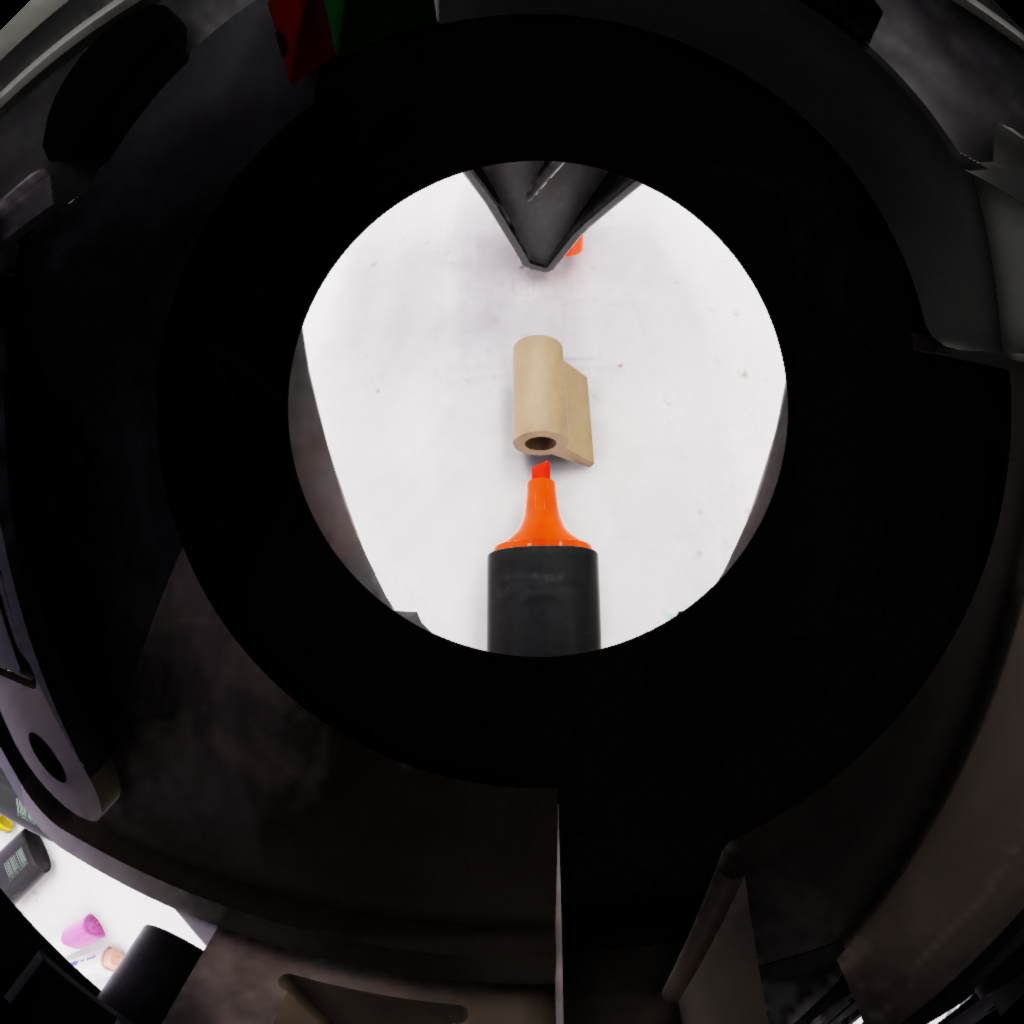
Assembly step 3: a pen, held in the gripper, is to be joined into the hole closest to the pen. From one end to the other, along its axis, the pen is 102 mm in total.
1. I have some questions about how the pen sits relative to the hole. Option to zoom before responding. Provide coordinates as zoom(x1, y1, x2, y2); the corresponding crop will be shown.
zoom(440, 390, 610, 560)
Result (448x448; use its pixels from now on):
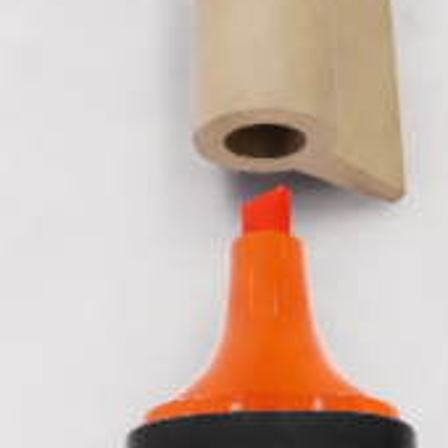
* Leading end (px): (267, 191)
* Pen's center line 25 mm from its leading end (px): (272, 415)
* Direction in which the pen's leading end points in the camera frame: [0.01, -0.91, 0.42]
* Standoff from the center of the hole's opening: 0.009 m
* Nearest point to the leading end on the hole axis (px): (267, 215)
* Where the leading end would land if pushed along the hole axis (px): (265, 115)
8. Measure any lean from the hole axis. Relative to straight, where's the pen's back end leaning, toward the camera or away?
It's leaning toward the camera.
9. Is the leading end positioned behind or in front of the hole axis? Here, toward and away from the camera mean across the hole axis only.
In front
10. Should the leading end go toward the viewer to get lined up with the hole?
No
